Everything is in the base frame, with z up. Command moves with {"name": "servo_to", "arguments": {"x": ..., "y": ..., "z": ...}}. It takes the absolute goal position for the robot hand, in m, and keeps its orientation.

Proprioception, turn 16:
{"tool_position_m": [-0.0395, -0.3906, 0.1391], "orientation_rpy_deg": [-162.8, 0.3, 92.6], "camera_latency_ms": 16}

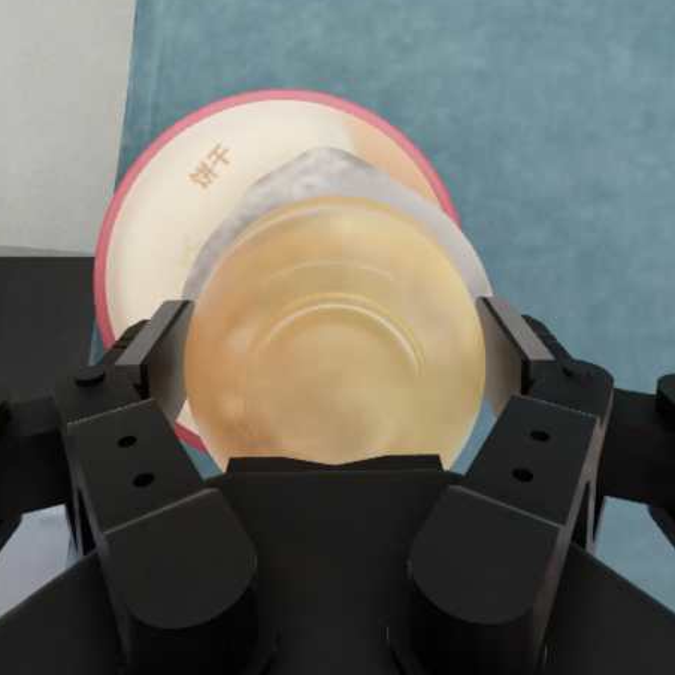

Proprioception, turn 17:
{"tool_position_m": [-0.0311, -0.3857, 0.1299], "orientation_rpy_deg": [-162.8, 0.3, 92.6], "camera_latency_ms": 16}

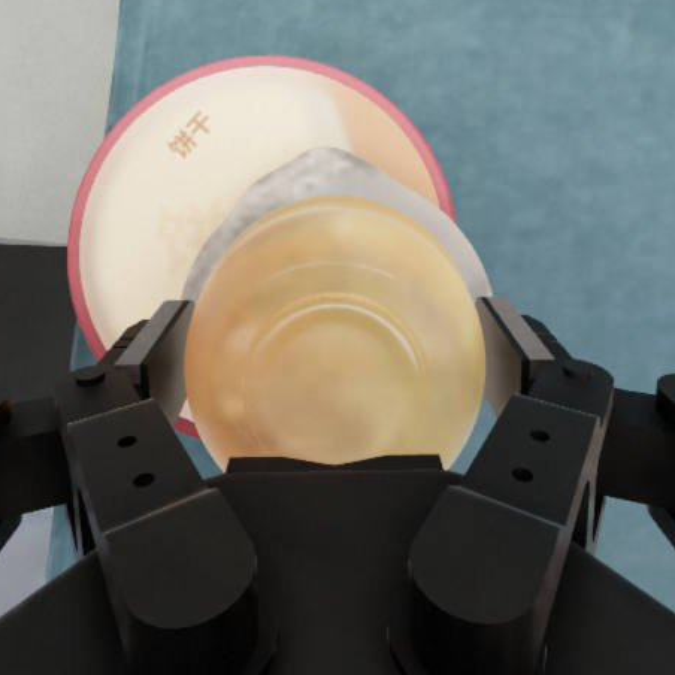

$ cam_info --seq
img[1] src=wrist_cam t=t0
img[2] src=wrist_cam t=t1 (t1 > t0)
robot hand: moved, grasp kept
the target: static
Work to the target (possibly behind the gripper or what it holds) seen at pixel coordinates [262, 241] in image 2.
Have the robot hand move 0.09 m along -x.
{"name": "servo_to", "arguments": {"x": -0.1211, "y": -0.3857, "z": 0.1299}}
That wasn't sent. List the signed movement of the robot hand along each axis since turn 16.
[0.0084, 0.0049, -0.0092]
